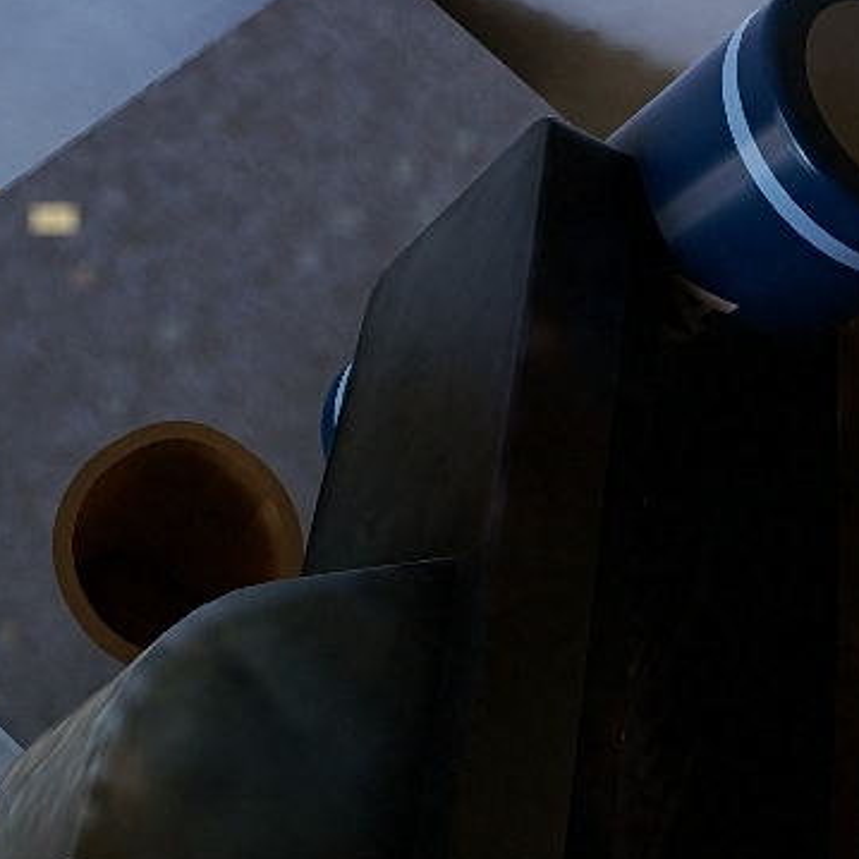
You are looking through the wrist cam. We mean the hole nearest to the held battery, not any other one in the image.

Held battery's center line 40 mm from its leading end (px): x=784, y=165

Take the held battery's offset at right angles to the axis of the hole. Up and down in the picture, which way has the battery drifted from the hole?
Down
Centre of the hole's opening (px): x=182, y=543
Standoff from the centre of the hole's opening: 0.0320 m

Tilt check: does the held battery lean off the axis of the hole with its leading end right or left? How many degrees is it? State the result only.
Left, 8 deg

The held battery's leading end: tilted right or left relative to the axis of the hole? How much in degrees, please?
Left, 8 deg

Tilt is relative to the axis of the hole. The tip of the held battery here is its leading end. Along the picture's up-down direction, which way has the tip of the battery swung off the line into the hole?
Upward

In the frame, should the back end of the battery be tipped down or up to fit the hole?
up

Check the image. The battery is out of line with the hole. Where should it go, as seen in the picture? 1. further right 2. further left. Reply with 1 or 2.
2
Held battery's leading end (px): x=411, y=449
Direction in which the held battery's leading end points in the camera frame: [-0.49, 0.49, 0.72]
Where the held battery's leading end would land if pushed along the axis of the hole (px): x=279, y=615
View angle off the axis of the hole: 24 deg
